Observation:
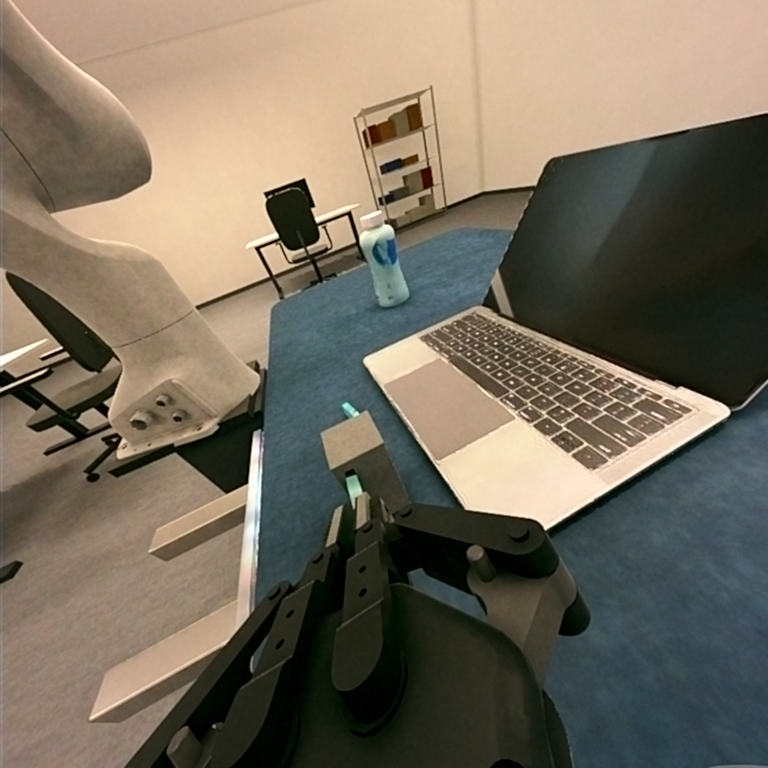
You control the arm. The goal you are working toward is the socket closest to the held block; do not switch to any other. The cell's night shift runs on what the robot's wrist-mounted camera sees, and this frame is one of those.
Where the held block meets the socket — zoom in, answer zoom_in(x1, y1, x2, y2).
zoom_in(300, 420, 400, 520)
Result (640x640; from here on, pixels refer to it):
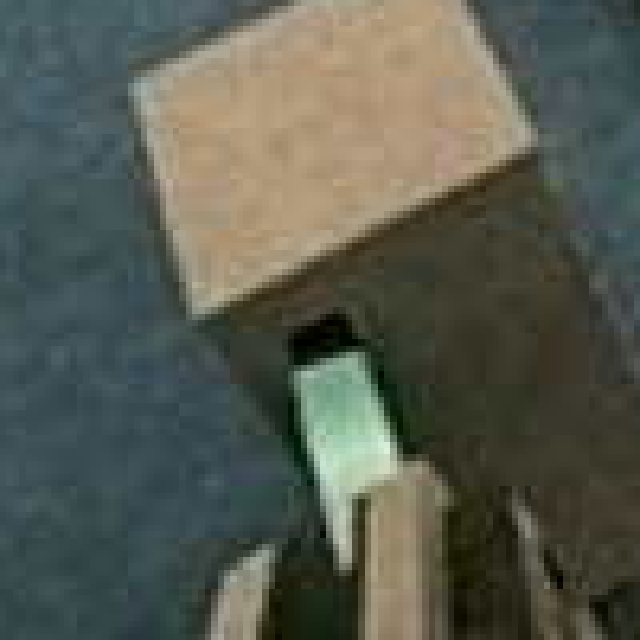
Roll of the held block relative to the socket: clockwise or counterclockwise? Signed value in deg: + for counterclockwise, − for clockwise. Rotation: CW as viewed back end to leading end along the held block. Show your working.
Across its leading end, its midline runs from (302, 413) to (368, 392)
Matched to the socket, that would run from (304, 418) to (366, 387)
So it's rolled about 14° clockwise
So: -14
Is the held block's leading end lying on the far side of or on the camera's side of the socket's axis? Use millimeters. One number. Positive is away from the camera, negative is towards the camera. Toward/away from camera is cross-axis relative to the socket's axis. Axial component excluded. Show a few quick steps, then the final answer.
Leading end at (335, 402), socket at (327, 371)
Gap along the axis ≈ 0.8 mm
Pushed straight in, it lands at (333, 396)
Its miss has a component of 26.0 px away from the camera
Scale that way ≈ 5.96 px/mm
Offset = 26.0 / 5.96 = 4.4 mm
So: +4.4
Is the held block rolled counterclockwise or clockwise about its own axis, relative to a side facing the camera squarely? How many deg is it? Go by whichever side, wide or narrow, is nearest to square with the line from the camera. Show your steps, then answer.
Across its leading end, its midline runs from (302, 413) to (368, 392)
Square to the camera, that would run from (302, 415) to (368, 390)
So it's rolled about 4° clockwise
So: Clockwise, 4°
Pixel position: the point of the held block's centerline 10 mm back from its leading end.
(358, 478)
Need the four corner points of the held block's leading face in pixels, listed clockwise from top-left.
(293, 369), (361, 347), (375, 434), (311, 456)
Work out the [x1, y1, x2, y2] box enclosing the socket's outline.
[260, 308, 390, 431]
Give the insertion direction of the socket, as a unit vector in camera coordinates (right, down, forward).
[-0.36, -0.49, 0.79]
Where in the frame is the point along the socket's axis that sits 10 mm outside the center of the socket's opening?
(352, 446)
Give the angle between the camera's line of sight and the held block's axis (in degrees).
51°
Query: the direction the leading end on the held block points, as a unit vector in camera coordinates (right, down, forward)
[-0.33, -0.48, 0.81]
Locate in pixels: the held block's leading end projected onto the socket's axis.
(329, 377)
